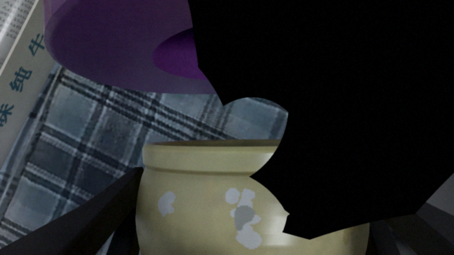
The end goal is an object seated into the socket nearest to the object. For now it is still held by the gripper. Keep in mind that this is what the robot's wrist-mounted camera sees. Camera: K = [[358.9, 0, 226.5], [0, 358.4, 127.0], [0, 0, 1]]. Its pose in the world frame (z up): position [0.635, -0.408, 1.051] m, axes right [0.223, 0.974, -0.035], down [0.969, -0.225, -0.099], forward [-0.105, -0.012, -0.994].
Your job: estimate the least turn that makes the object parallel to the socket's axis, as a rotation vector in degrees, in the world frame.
[-1, -5, 4]
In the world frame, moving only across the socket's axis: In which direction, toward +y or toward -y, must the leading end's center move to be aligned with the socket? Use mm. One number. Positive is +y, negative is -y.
6
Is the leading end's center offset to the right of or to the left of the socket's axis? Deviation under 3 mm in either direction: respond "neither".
left
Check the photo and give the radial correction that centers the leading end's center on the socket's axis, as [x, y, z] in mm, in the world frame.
[0.8, 5.6, -13.1]
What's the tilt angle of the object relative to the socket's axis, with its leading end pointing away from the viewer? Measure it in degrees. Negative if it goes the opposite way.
-5
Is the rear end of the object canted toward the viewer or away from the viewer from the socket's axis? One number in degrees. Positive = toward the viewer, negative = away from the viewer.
-5
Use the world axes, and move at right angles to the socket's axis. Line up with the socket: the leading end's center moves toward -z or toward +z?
-z
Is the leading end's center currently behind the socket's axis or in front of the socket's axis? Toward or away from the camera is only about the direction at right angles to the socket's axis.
in front
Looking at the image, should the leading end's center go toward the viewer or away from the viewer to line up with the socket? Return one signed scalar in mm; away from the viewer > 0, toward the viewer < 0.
13
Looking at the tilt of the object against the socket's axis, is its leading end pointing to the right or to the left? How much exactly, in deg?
right, 5 degrees
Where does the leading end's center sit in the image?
(249,141)
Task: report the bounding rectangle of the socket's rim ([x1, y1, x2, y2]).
[151, 11, 363, 80]
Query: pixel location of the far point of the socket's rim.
(256,78)
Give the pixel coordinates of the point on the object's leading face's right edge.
(356,140)
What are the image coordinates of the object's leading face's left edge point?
(147,142)
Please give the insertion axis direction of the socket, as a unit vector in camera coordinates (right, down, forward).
[-0.08, -0.99, 0.10]
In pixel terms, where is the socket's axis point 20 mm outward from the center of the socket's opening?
(260,106)
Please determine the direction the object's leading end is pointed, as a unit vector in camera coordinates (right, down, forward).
[-0.01, -1.00, 0.01]
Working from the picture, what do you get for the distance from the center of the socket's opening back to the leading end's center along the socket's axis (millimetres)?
34 mm
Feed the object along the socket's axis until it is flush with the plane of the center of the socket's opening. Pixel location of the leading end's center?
(240,45)
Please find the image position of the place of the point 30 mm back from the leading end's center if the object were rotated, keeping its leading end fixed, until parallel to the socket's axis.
(257,231)
